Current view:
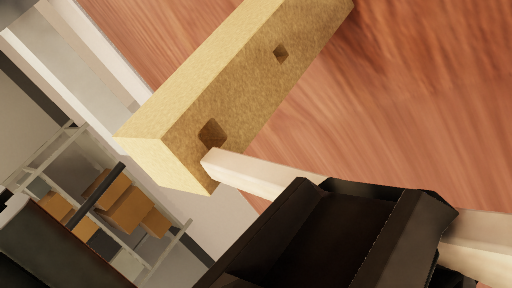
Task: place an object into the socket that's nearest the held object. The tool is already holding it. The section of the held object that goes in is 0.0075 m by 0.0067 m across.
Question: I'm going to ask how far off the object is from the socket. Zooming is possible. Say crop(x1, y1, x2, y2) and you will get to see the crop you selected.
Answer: crop(170, 80, 300, 210)
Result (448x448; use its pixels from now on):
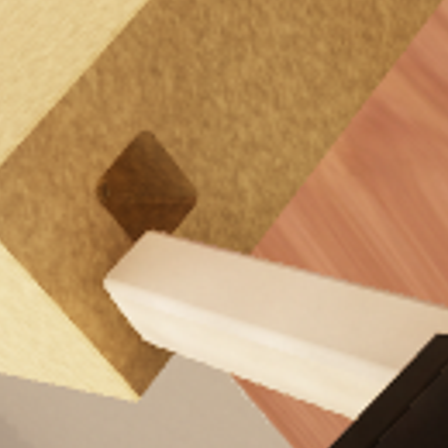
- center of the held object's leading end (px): [146, 284]
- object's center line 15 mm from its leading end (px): [258, 323]
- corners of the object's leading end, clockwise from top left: [149, 223], [196, 287], [143, 344], [93, 281]
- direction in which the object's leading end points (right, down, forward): [-0.62, -0.15, 0.77]
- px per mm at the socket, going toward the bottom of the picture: 12.2
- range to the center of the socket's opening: 12.1 cm
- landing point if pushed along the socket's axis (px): [131, 282]
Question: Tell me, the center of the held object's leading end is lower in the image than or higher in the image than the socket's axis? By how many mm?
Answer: 7 mm lower
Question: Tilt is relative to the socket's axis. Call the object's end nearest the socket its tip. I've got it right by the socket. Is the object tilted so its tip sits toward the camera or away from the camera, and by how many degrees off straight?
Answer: Tip away from the camera, 2°
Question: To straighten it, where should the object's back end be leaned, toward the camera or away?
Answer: It should be leaned away from the camera.
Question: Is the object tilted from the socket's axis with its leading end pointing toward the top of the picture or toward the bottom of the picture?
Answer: up
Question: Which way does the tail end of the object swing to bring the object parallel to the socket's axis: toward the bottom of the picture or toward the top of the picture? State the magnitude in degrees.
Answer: 7° up
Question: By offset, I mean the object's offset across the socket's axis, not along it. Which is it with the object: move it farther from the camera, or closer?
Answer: Move it farther from the camera, 1 mm.
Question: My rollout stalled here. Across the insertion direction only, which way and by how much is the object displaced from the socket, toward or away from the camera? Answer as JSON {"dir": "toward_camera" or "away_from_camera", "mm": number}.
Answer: {"dir": "toward_camera", "mm": 1}
